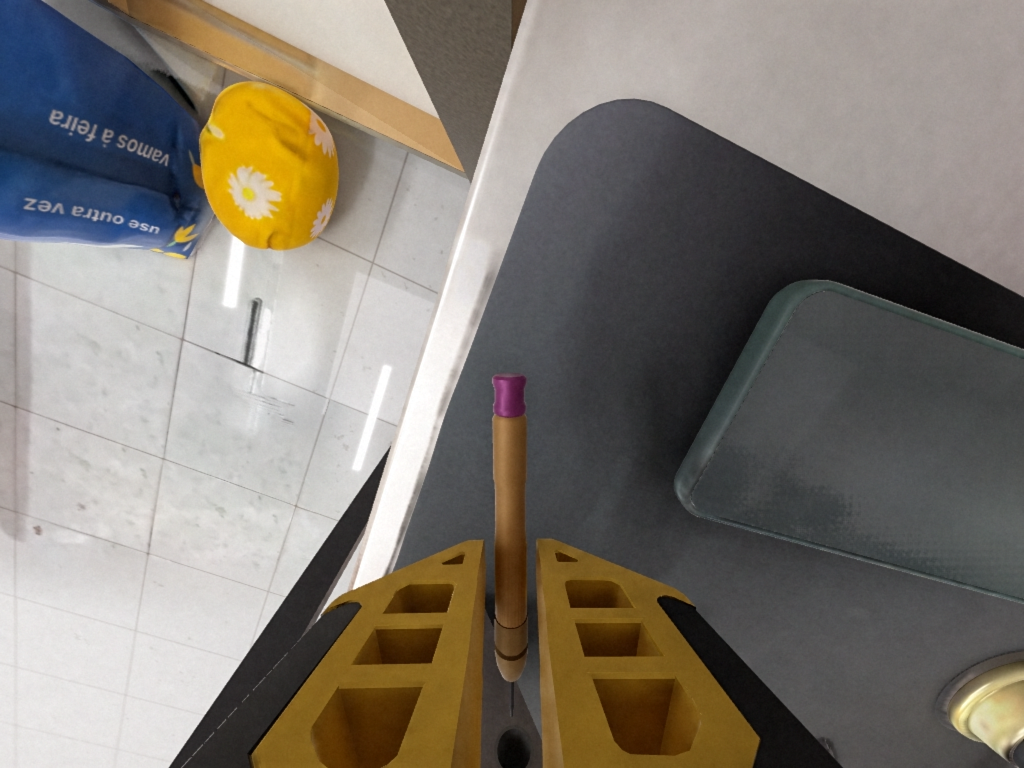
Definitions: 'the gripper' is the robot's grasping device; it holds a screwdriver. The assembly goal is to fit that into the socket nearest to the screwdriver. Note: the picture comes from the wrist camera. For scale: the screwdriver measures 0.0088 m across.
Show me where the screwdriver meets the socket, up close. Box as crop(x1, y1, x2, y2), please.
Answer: crop(420, 558, 630, 768)
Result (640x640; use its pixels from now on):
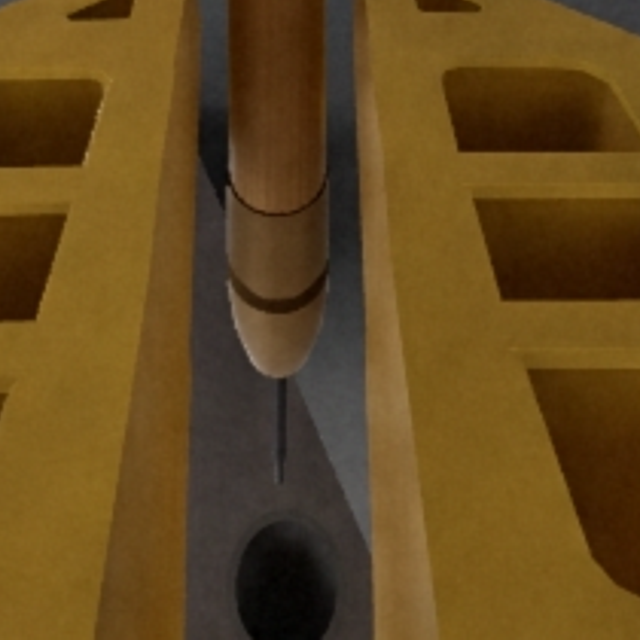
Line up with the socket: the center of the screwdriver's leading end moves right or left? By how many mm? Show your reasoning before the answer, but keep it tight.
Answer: Leading end at [279, 481], socket at [286, 586]
Gap along the axis ≈ 14.6 mm
Pushed straight in, it lands at [281, 577]
Its miss has a component of 5.0 px left
Scale that way ≈ 10.47 px/mm
Offset = 5.0 / 10.47 = 0.5 mm
Answer: Right, 0.5 mm
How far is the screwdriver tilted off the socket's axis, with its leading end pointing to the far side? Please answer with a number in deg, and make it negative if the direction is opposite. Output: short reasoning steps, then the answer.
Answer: Leading end at [279, 481]
30 mm back along its center line: [277, 201]
If it were straight, that would be at [275, 249]
The difference has a component of 50.8 px to the far side
At about 12.12 px/mm, that's 50.8 / 12.12 = 4.2 mm
Its tail end leans asin(4.2 / 30) = 8° that way, so its leading end points to the near side
Answer: -8
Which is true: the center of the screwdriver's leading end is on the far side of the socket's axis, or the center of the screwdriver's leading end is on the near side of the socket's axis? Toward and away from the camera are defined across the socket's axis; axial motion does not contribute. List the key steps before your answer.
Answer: Leading end at [279, 481], socket at [286, 586]
Gap along the axis ≈ 14.6 mm
Pushed straight in, it lands at [281, 577]
Its miss has a component of 8.5 px to the far side
Scale that way ≈ 14.09 px/mm
Offset = 8.5 / 14.09 = 0.6 mm
Answer: Far side
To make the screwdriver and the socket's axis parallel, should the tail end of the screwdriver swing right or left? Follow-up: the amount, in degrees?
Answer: 0°
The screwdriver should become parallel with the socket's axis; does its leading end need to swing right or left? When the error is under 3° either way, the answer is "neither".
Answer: neither
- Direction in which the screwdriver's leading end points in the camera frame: [0.01, 0.98, 0.18]
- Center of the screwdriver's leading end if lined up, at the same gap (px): [284, 489]
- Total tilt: 8°
